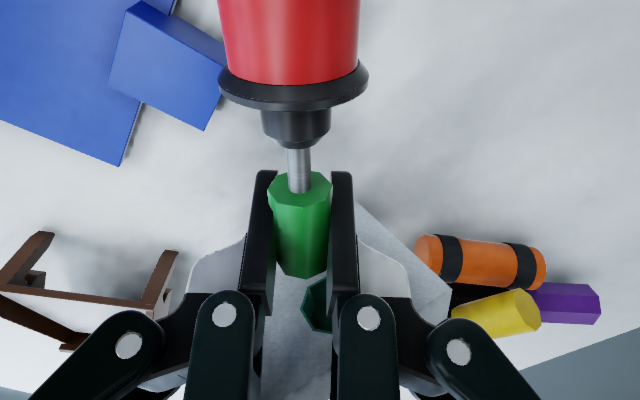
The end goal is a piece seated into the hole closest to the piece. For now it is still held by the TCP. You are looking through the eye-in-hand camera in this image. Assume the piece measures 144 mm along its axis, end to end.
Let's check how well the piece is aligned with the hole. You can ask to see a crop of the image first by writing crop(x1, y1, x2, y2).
crop(110, 40, 460, 390)
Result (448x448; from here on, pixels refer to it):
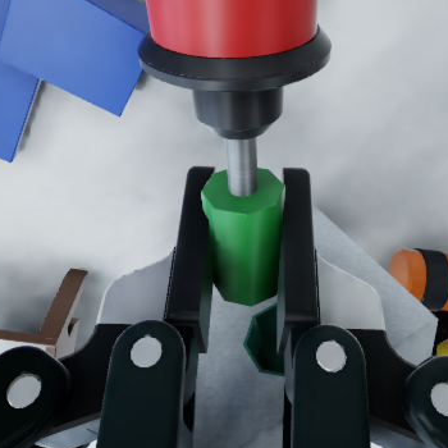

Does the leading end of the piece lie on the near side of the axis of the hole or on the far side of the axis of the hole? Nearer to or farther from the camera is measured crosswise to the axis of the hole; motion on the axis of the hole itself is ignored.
Far side

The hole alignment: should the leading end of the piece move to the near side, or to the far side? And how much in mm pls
Near side, 7.0 mm

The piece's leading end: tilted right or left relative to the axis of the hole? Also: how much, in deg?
Left, 8°

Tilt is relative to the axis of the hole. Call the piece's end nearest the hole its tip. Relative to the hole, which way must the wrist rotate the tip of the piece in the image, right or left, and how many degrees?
Right, 8 degrees

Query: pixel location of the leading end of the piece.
(248, 279)

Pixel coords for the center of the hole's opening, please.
(287, 336)

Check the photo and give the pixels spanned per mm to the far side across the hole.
3.4

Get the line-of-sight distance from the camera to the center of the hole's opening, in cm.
11.8 cm

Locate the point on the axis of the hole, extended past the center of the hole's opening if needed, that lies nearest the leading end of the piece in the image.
(279, 295)

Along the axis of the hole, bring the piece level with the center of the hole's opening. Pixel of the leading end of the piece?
(259, 320)
